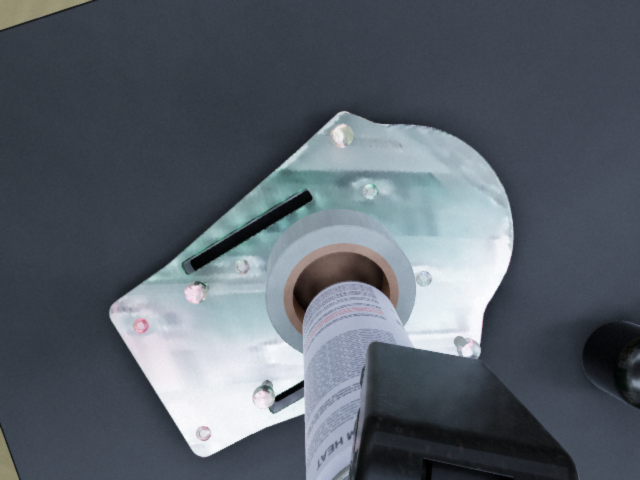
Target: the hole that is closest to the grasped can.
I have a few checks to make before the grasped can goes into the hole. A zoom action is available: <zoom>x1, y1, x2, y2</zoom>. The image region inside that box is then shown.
<zoom>260, 240, 490, 470</zoom>
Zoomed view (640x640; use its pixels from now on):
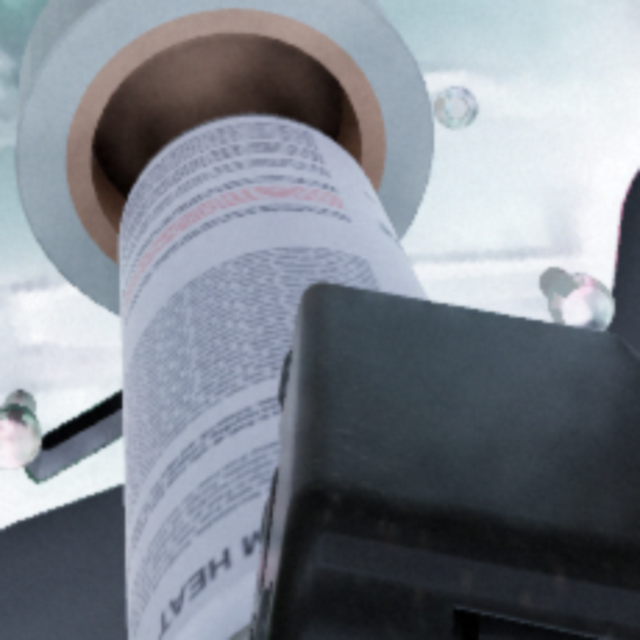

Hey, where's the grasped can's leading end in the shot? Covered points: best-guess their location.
[248, 232]

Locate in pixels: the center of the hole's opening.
[227, 159]

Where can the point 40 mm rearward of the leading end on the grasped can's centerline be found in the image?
[272, 326]

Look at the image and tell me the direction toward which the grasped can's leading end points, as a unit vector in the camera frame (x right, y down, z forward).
[-0.04, -0.24, 0.97]

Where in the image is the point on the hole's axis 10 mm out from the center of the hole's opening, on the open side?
[233, 182]

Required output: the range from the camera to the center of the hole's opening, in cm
27.4 cm

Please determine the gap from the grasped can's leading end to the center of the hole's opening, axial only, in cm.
0.3 cm

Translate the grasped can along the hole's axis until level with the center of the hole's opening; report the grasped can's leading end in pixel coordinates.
[246, 224]

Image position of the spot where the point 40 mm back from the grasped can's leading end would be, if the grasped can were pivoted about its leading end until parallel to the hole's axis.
[279, 348]

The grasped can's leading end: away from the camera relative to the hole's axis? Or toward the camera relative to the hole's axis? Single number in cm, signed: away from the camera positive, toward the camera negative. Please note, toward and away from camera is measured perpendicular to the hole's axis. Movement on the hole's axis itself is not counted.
1.6

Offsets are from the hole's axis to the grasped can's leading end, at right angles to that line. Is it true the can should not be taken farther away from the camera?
Yes

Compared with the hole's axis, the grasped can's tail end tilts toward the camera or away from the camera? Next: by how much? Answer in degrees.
toward, 7°

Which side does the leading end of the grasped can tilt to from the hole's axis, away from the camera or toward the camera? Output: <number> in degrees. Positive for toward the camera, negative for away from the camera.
-7
